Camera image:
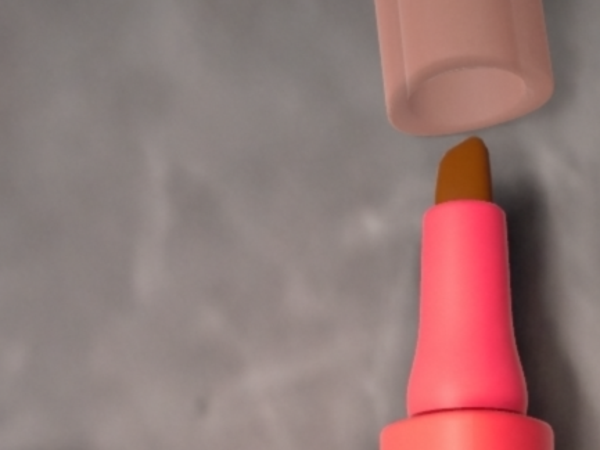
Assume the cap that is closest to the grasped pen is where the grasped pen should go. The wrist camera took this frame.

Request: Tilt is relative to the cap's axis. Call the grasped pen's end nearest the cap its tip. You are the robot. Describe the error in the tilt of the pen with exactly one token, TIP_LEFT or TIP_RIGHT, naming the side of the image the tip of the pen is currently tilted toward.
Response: TIP_RIGHT
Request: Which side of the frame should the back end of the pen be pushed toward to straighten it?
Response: Right
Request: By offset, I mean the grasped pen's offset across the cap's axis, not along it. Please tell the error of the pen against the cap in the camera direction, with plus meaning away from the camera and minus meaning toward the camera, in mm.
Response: -1.9 mm
